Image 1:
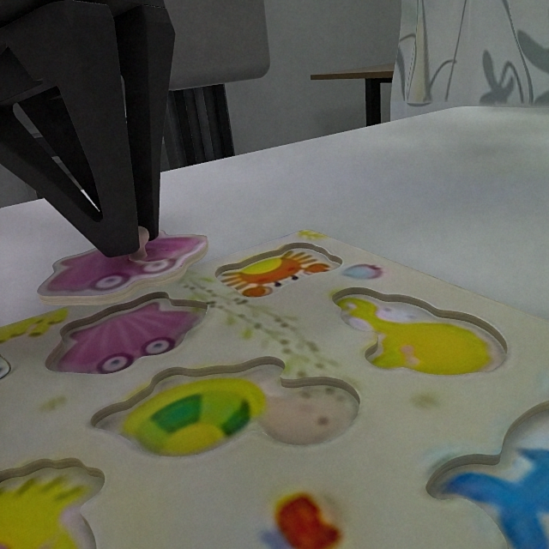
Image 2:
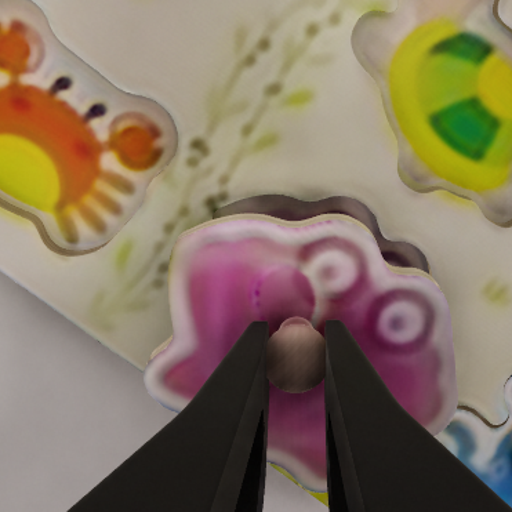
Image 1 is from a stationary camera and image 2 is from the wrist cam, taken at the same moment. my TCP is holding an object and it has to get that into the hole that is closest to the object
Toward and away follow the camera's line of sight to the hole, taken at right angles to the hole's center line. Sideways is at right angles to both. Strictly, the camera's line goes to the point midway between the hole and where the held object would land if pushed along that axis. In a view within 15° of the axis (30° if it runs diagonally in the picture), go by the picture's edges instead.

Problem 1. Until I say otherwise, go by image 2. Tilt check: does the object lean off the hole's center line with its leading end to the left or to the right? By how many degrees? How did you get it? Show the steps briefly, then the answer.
Leading end at (306, 340)
10 mm back along its center line: (307, 369)
If it were straight, that would be at (307, 369)
The difference has a component of 0.2 px to the right
At about 5.45 px/mm, that's 0.2 / 5.45 = 0.0 mm
Its back end leans asin(0.0 / 10) = 0° that way
=> 0°
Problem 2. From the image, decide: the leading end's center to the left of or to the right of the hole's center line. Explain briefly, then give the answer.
Leading end at (306, 340), hole at (317, 300)
Gap along the axis ≈ 27.1 mm
Pushed straight in, it lands at (304, 280)
Its miss has a component of 12.3 px to the left
Scale that way ≈ 4.04 px/mm
Offset = 12.3 / 4.04 = 3.0 mm
=> Left
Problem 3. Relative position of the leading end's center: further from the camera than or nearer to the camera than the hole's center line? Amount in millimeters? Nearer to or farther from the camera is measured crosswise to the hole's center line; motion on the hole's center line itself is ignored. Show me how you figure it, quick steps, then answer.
Image 2: leading end at (306, 340), hole at (317, 300)
Image 1: leading end at (129, 267), hole at (130, 330)
Let g be the gap along the axis, d the offset away from image 2's camera, and s the offset to the right in image 2
s ≈ -3.0 mm
In image 2 it looks 7.4 mm out along the axis: 0.45 g + 0.89 d + 0.02 s = 7.4
In image 1 it looks 23.3 mm out along the axis: 0.88 g + 0.3 d - 0.37 s = 23.3
Solving: g = 27.0 mm, d = -5.3 mm
=> Nearer, 5.3 mm
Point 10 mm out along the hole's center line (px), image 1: (124, 309)
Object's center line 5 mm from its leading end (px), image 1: (126, 256)
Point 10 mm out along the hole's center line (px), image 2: (319, 320)
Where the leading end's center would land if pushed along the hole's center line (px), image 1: (146, 326)
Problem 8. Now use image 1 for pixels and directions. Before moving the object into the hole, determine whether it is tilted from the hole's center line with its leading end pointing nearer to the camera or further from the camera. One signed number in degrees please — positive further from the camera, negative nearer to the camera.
0
